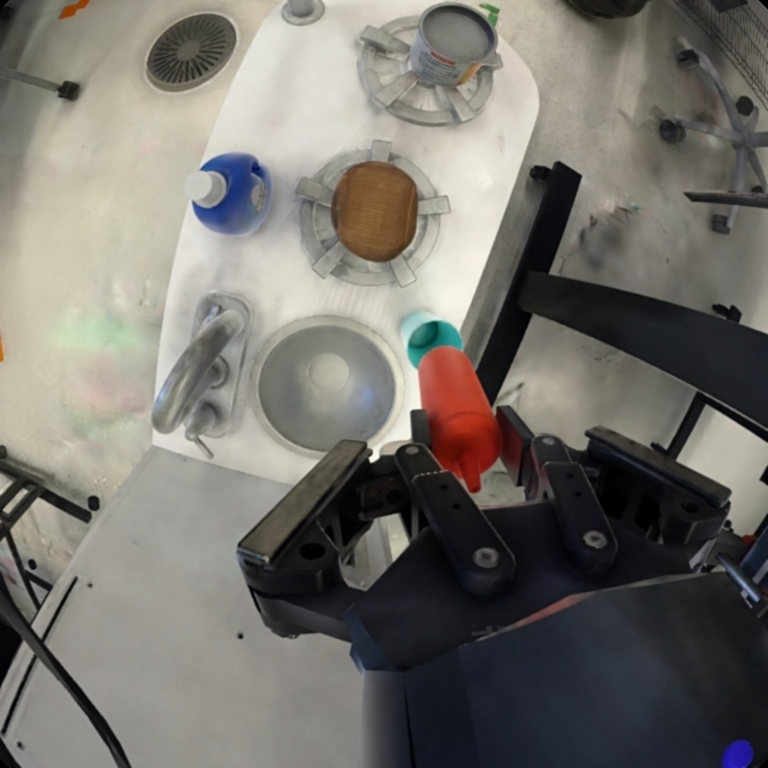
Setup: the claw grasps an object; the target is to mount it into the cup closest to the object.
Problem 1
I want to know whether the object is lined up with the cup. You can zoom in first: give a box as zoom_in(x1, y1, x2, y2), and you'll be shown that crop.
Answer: zoom_in(330, 270, 620, 560)
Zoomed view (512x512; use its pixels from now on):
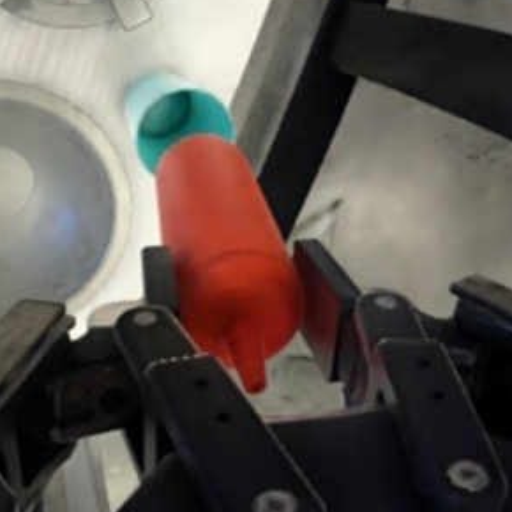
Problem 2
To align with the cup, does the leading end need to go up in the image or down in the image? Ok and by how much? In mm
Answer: down, 7.5 mm
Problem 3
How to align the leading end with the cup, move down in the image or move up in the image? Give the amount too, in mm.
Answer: down, 7.5 mm
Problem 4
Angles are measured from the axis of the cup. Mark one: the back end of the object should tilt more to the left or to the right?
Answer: right
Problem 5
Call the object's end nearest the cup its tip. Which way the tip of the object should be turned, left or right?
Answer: It should be turned to the left.
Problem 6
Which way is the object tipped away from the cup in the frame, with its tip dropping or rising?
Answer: rising
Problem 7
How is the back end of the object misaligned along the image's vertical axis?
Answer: Tilted down
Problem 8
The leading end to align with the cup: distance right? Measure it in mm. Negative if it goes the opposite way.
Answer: 12.7
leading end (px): (202, 177)
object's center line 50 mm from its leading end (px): (220, 245)
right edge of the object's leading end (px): (248, 178)
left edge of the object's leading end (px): (155, 176)
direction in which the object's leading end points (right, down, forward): [0.04, -0.43, 0.90]
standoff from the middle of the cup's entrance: 75.3 mm
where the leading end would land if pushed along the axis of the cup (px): (160, 123)
